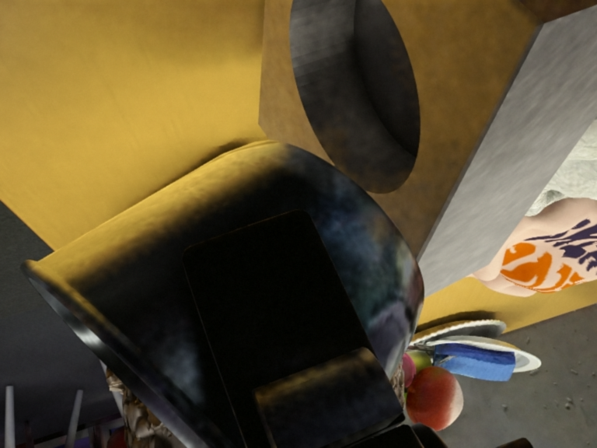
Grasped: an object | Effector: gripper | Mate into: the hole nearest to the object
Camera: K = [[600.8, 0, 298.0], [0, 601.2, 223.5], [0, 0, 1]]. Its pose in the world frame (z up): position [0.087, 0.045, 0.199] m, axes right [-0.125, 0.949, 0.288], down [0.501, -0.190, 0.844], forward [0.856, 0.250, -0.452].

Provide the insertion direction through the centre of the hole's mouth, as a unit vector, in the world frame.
[0.00, 0.98, -0.22]
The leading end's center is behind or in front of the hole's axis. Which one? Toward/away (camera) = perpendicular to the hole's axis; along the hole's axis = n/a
In front
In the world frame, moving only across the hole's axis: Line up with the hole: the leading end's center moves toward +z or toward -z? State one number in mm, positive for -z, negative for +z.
42.6
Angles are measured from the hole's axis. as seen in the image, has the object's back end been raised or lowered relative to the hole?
it's been lowered.
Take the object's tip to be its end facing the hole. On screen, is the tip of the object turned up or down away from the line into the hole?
up
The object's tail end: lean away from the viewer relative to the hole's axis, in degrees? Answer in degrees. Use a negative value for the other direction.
-7
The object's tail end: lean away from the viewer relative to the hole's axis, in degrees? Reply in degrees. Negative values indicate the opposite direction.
-7
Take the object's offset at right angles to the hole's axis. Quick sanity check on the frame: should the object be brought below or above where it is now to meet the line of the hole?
Above
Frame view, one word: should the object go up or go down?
up
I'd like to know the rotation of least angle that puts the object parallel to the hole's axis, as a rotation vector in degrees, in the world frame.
[20, -1, -4]
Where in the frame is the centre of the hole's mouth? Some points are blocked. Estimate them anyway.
(346, 85)
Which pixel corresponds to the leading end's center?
(329, 232)
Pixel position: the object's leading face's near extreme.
(395, 216)
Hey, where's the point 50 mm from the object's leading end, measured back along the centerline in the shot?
(178, 387)
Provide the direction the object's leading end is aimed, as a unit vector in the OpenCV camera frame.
[0.65, -0.65, 0.39]
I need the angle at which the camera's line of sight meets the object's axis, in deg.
65°
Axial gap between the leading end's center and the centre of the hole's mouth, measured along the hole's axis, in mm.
33.8 mm
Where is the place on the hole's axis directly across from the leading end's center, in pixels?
(245, 121)
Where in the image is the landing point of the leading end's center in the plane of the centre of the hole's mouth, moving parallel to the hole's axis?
(437, 183)
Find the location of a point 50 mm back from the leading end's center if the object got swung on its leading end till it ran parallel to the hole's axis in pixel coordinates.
(131, 319)
